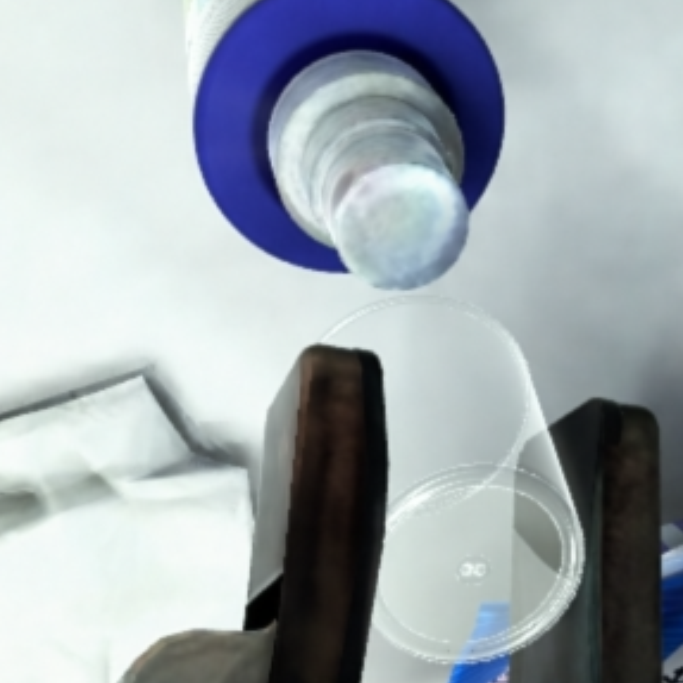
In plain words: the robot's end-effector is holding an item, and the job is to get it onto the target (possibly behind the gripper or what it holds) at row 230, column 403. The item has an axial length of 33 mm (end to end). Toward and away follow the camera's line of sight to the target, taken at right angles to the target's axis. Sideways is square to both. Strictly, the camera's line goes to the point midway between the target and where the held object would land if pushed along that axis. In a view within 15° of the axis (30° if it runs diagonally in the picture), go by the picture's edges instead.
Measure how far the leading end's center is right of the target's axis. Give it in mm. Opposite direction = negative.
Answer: -7.8

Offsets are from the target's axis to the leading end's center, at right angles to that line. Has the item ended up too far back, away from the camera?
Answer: Yes

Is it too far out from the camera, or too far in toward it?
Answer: Too far out from the camera, 8.3 mm.

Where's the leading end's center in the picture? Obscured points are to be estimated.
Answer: (410, 408)

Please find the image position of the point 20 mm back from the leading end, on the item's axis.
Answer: (445, 498)

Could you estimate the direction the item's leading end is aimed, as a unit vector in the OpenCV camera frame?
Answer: [-0.16, -0.42, 0.89]

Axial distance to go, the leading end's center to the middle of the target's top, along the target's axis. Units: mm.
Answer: 30.1 mm

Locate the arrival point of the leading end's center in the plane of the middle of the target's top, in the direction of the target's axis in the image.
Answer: (372, 309)

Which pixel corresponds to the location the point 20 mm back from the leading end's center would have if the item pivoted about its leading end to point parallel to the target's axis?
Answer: (444, 496)
